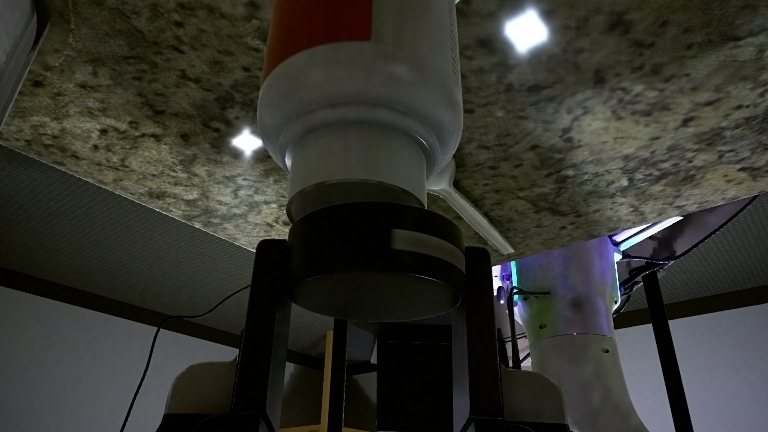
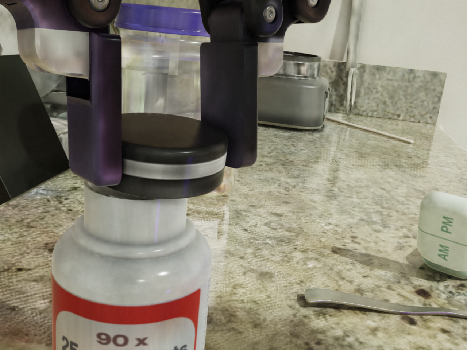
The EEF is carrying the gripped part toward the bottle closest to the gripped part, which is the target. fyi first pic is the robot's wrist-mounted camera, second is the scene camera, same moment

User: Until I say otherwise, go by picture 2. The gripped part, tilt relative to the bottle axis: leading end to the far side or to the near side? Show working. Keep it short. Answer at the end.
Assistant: If it were straight, the gripped part would be seen about 72° from end-on
It's seen about 69° from end-on
Its back end leans 72 - 69 = 3° to the near side, so its leading end points to the far side
Answer: far side

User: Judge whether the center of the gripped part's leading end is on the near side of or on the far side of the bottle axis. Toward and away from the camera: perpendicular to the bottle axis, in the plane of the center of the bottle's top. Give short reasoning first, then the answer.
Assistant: Picture 2: leading end at [158, 173], bottle at [137, 181]
Picture 1: leading end at [376, 239], bottle at [356, 216]
Let g be the gap along the axis, d the offset away from picture 2's camera, and s the offset to the right in picture 2
s ≈ 6.2 mm
In picture 2 it looks 2.7 mm out along the axis: 0.95 g + 0.32 d - 0.01 s = 2.7
In picture 1 it looks 5.1 mm out along the axis: 0.88 g - 0.42 d + 0.22 s = 5.1
Solving: g = 3.5 mm, d = -1.6 mm
Answer: near side

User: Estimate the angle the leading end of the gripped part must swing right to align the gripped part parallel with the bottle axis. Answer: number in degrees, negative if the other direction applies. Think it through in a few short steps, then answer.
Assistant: Leading end at [158, 173]
10 mm back along its center line: [160, 142]
If it were straight, that would be at [159, 141]
The difference has a component of 0.9 px right
At about 3.37 px/mm, that's 0.9 / 3.37 = 0.3 mm
Its back end leans asin(0.3 / 10) = 2° that way, so its leading end points left
Answer: +2
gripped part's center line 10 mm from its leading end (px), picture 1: [375, 281]
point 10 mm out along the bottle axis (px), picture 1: [354, 256]
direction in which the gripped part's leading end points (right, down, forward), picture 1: [0.02, -0.90, 0.43]
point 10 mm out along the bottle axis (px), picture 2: [138, 150]
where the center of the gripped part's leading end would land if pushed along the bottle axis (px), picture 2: [157, 184]
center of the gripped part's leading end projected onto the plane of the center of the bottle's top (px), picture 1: [376, 226]
